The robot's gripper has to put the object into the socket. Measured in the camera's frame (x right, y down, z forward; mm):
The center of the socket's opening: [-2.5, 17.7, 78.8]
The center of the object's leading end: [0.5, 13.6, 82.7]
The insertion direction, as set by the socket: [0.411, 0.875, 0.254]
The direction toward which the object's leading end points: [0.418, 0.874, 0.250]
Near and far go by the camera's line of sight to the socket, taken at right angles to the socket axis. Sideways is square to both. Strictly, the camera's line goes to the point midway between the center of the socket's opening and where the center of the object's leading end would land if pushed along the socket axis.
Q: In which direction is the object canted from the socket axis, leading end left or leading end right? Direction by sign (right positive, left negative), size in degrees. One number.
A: 0
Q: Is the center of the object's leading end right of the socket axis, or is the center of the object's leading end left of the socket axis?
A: right
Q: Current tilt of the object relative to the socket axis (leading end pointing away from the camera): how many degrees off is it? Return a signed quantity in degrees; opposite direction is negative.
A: 0
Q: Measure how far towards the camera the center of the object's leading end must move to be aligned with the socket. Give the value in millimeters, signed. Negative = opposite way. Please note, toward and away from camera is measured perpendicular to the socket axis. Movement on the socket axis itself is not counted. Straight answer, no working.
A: +4
